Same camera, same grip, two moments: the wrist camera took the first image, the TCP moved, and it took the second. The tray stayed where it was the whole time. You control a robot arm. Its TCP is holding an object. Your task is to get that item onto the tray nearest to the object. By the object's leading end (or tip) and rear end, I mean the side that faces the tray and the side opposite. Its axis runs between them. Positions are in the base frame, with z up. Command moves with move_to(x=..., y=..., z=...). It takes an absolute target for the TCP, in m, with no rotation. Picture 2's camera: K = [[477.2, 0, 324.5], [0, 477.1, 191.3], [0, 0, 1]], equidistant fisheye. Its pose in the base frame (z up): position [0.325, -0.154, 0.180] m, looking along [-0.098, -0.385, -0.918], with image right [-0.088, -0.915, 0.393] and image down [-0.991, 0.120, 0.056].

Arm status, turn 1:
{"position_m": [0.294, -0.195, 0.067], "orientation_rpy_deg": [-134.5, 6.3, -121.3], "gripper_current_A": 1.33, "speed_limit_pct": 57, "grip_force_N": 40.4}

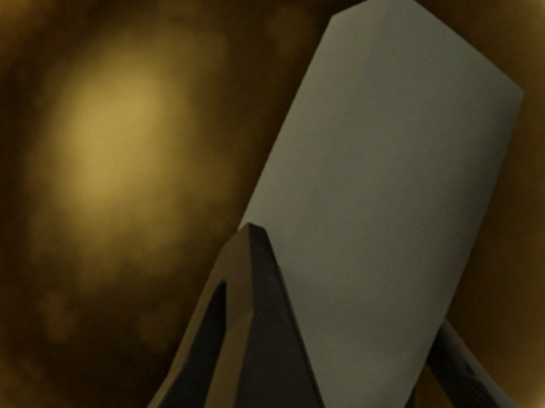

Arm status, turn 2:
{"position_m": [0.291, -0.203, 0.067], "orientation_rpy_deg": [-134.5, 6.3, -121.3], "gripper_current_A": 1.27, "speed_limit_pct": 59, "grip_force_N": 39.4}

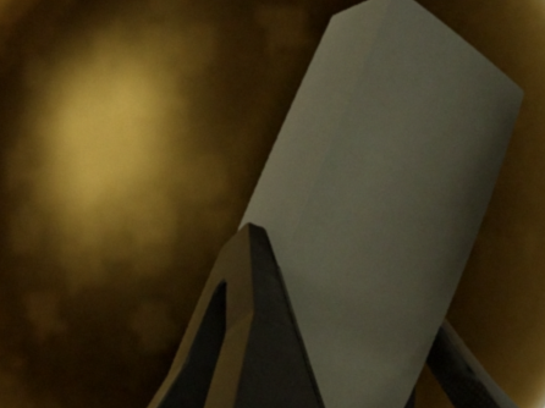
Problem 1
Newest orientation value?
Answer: [-134.5, 6.3, -121.3]

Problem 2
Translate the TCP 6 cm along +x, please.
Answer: move_to(x=0.351, y=-0.203, z=0.067)
